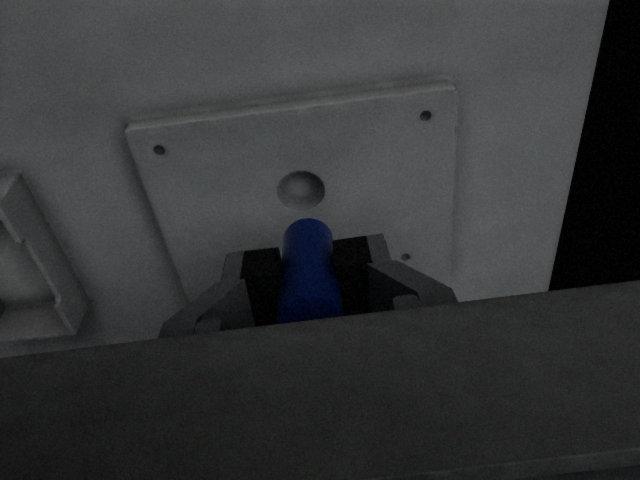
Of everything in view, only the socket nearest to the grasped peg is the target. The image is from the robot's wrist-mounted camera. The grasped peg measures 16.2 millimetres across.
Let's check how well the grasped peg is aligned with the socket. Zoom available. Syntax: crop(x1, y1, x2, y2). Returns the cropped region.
crop(110, 80, 460, 430)
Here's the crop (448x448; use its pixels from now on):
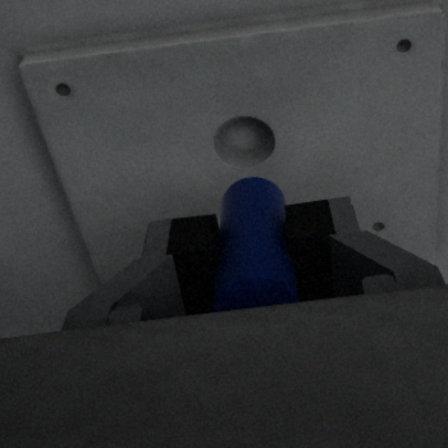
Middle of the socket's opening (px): (244,143)
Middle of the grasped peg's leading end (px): (253,206)
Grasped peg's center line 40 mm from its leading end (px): (256,288)
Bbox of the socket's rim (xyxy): [214, 117, 274, 168]
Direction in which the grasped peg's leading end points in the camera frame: [-0.03, -0.40, 0.91]
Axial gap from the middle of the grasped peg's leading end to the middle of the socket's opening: 29 mm
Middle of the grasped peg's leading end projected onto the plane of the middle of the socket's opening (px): (250,143)

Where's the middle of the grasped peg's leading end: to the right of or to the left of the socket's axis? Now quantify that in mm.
Right, 2 mm

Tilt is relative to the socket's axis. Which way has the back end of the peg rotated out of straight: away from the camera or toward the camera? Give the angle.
Toward the camera, 14.6°

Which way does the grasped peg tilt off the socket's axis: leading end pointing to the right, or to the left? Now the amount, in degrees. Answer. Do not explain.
Right, 0.7°
